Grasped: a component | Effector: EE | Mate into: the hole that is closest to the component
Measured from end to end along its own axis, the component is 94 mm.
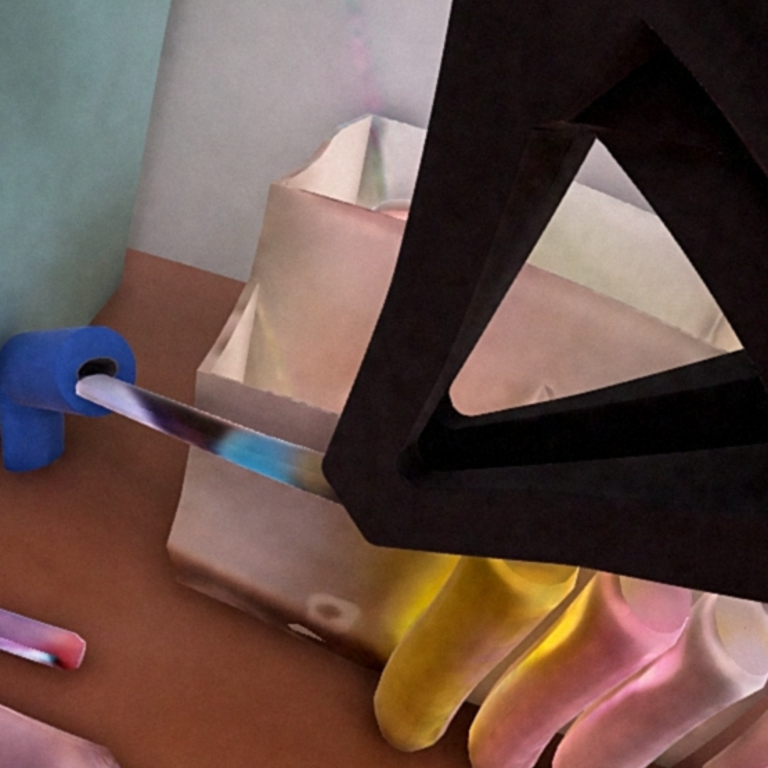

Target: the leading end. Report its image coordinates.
(87, 383)
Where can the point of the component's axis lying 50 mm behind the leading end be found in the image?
(265, 450)
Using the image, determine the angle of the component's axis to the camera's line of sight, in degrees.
39°
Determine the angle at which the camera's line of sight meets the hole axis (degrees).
28°
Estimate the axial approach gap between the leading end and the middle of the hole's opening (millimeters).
1.4 mm
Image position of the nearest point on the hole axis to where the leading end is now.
(100, 371)
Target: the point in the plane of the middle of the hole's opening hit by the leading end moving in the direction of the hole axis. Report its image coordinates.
(84, 382)
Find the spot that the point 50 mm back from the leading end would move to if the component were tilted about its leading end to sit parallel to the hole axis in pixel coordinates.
(233, 394)
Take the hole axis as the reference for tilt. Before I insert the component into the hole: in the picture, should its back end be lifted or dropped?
Lifted
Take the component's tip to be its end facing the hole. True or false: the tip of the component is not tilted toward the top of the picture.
False
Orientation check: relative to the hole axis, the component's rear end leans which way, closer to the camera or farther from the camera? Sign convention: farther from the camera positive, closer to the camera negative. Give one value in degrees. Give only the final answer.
11
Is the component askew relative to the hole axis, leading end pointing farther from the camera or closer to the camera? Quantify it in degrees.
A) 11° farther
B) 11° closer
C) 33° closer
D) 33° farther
B
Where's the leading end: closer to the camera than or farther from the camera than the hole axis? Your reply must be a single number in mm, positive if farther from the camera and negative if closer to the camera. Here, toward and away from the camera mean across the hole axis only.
-3.1
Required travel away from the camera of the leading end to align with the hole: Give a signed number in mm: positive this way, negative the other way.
3.1
